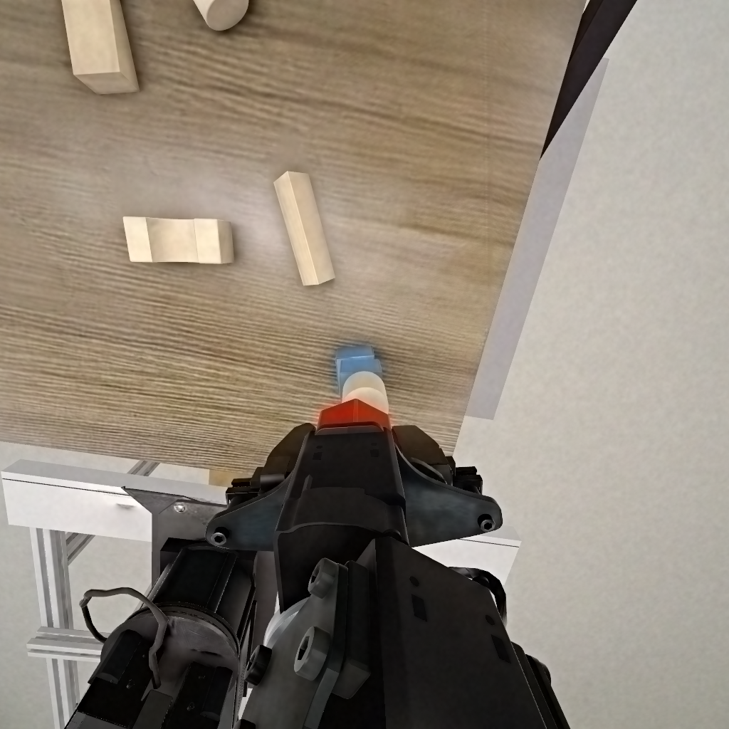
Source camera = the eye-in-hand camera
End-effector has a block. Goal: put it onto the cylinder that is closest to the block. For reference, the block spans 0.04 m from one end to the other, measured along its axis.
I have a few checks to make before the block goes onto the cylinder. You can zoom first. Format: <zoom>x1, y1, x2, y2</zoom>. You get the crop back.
<zoom>300, 360, 410, 470</zoom>
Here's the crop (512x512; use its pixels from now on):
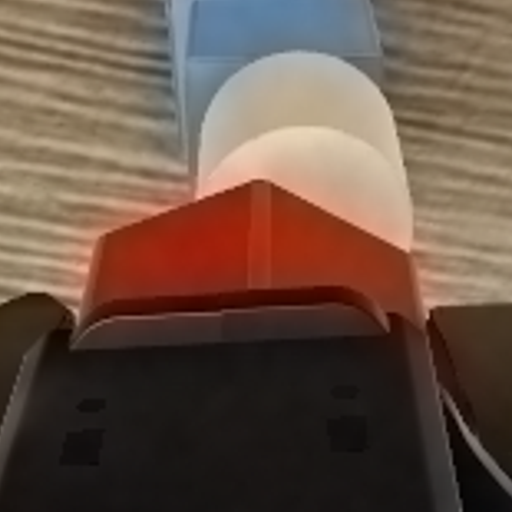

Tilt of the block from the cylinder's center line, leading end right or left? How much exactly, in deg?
right, 1°

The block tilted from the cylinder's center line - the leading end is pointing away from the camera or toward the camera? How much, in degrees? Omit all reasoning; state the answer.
toward, 1°

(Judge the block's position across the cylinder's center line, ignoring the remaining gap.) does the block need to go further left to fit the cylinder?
no

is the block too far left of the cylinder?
yes

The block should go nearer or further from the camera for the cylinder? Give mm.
Nearer, 5 mm.

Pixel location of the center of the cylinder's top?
(304, 230)

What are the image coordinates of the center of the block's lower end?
(263, 326)

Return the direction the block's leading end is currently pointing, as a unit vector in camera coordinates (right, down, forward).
[-0.02, -0.32, 0.95]

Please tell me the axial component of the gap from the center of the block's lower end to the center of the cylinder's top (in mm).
17 mm

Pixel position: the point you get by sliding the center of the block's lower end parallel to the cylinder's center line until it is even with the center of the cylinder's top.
(262, 264)
